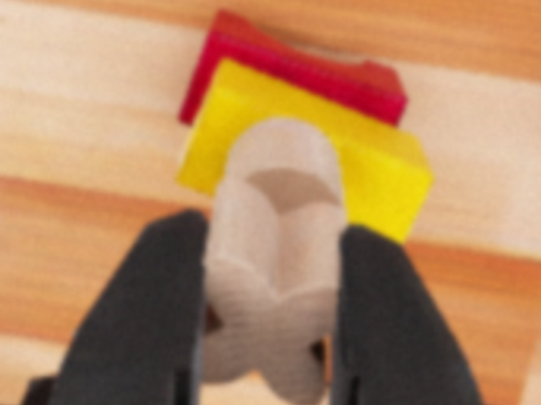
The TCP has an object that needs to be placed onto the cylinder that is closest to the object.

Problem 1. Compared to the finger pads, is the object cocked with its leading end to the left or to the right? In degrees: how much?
0 degrees
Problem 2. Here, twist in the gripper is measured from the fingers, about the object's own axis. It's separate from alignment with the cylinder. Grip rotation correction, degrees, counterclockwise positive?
+10°
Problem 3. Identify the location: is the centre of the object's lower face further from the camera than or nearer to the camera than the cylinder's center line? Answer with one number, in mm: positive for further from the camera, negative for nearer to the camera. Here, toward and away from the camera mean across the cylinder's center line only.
-6
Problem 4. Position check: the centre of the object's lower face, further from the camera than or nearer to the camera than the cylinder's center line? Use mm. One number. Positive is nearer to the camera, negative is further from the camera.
6
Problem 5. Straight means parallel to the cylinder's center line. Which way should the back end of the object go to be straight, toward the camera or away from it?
Toward the camera, by 5°.
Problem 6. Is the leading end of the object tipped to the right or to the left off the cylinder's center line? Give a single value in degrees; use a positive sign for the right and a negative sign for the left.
0
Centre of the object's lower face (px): [269, 247]
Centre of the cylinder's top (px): [281, 227]
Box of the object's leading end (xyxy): [191, 175, 350, 316]
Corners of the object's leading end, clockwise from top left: [219, 175], [350, 204], [316, 316], [191, 288]
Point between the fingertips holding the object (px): [270, 272]
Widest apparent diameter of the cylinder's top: 132 px
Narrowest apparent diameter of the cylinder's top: 121 px
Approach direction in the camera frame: [0.04, -0.21, 0.98]
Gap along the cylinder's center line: 20 mm
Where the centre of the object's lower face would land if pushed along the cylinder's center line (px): [272, 201]
